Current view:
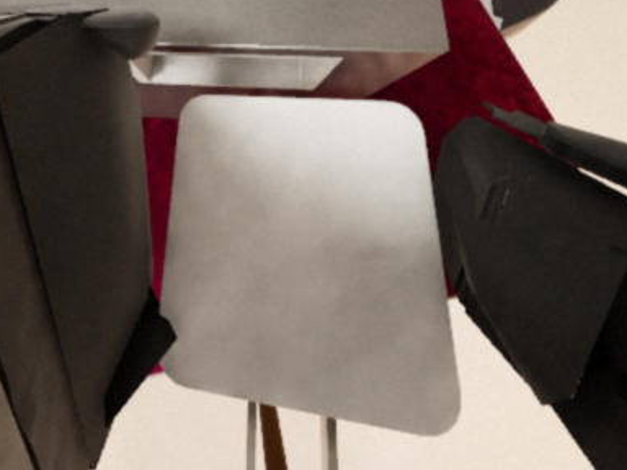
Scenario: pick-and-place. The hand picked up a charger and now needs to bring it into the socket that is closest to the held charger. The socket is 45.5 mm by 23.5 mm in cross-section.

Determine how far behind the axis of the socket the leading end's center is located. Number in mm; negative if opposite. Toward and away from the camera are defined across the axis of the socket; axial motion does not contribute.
-7

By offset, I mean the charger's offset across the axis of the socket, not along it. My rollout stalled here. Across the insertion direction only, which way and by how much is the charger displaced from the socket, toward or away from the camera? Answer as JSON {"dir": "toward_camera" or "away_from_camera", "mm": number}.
{"dir": "toward_camera", "mm": 7}
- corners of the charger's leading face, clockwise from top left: [189, 93], [410, 100], [367, 122], [205, 115]
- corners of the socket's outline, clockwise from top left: [123, 53], [323, 59], [301, 88], [150, 81]

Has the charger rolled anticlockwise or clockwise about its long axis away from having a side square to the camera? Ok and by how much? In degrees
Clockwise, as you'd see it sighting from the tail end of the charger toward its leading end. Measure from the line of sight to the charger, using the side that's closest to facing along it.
clockwise, 5.8 degrees
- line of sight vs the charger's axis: 77.3 degrees

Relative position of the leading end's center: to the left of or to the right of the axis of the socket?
right

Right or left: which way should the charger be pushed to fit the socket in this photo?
It should be pushed to the left.

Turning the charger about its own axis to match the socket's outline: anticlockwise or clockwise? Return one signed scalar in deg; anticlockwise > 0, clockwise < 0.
-3.4

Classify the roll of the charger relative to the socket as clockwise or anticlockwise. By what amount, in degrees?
anticlockwise, 3.4 degrees
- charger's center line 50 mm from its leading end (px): [288, 389]

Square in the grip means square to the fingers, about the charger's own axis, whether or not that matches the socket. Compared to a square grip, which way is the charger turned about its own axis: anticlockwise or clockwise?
anticlockwise
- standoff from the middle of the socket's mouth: 11 mm
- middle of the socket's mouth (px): [222, 72]
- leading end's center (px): [287, 109]
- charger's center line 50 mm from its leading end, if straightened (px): [289, 385]
